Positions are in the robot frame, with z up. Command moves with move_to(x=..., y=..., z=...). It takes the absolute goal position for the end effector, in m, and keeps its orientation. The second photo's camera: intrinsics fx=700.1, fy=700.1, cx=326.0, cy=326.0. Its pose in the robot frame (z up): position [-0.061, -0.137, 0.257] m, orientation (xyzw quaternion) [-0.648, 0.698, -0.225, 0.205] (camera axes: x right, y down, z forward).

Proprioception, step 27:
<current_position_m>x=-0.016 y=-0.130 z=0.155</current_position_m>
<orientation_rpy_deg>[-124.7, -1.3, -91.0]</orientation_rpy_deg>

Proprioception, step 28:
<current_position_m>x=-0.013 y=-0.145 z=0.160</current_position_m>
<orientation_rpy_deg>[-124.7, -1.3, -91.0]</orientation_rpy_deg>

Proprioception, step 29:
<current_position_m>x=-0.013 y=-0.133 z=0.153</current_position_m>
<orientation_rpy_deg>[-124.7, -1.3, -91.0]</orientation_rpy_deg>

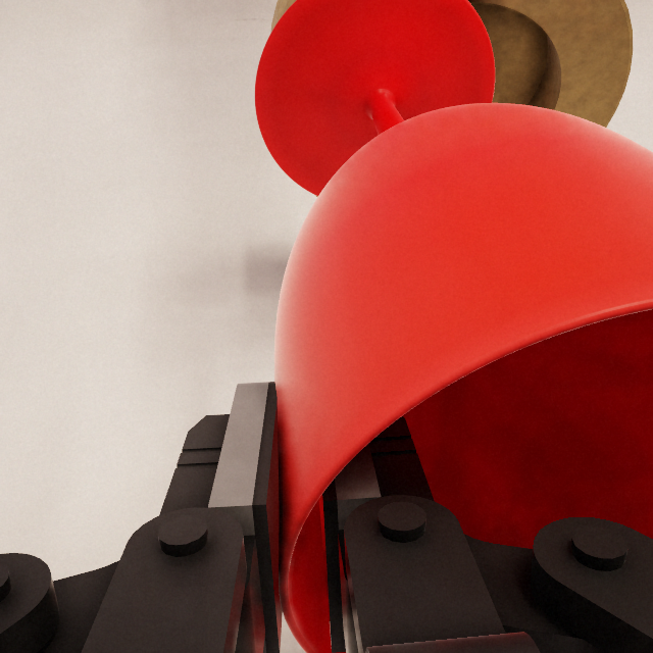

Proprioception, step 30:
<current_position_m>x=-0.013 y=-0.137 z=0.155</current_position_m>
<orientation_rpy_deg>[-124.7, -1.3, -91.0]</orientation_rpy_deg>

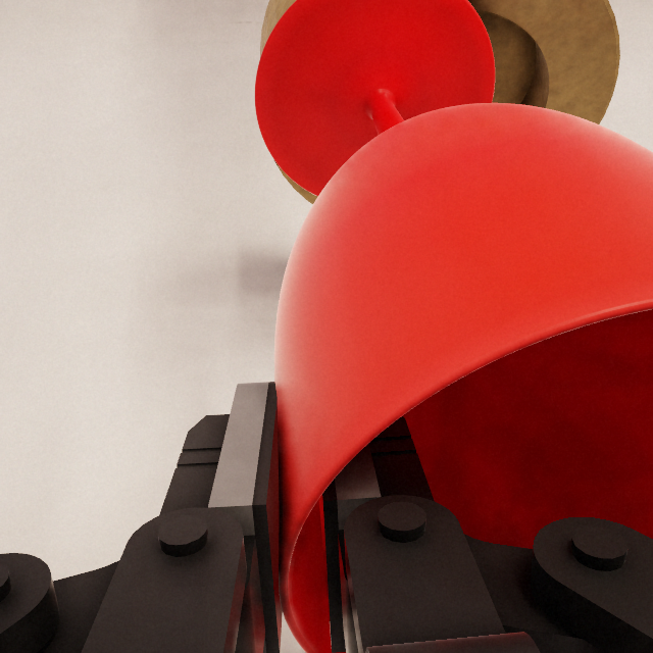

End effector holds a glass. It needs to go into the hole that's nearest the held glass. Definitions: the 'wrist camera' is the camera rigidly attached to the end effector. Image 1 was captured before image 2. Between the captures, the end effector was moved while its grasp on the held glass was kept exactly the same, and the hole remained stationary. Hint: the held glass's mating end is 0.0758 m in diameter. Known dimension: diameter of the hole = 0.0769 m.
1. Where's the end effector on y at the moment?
-0.137
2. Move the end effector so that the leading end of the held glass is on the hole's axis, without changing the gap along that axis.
move_to(x=-0.013, y=-0.163, z=0.135)
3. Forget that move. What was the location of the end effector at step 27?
x=-0.016 y=-0.130 z=0.155
